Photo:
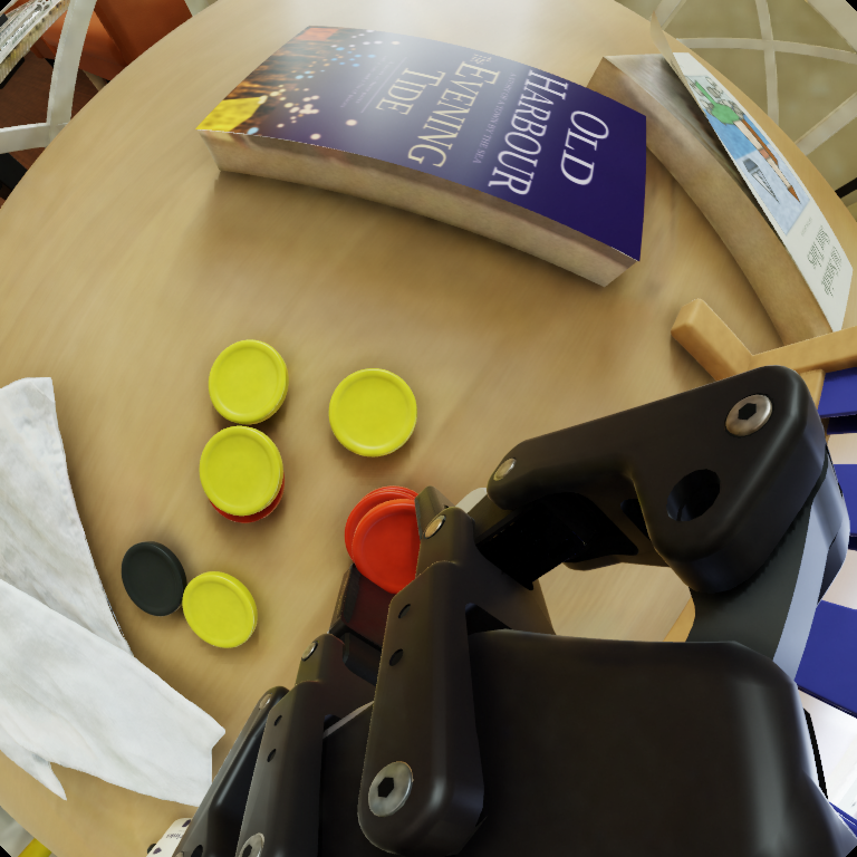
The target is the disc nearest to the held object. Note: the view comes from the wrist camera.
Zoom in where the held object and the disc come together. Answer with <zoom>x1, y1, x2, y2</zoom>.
<zoom>330, 430, 570, 670</zoom>
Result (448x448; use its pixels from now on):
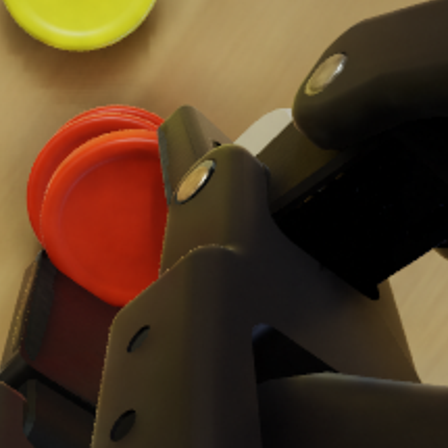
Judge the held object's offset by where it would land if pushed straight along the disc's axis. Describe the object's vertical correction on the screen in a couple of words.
Move it up
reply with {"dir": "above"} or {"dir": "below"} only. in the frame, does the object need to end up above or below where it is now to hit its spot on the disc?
{"dir": "above"}
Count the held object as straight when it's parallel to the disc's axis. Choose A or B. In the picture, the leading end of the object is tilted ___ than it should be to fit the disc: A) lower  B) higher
B
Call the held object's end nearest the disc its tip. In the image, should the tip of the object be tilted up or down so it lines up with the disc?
down
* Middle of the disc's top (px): (112, 201)
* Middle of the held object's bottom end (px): (135, 215)
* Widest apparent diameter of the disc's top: 173 px
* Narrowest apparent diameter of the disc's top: 166 px
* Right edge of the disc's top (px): (199, 200)
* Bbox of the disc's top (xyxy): [25, 116, 197, 283]
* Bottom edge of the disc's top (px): (113, 284)
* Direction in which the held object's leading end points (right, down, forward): [-0.08, -0.12, 0.99]
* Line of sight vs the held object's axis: 23.2°
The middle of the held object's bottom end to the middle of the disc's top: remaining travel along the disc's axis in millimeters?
Can't tell exactly from nearly end-on: probably 0 to 12 mm. A side view would help.
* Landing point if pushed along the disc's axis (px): (133, 205)
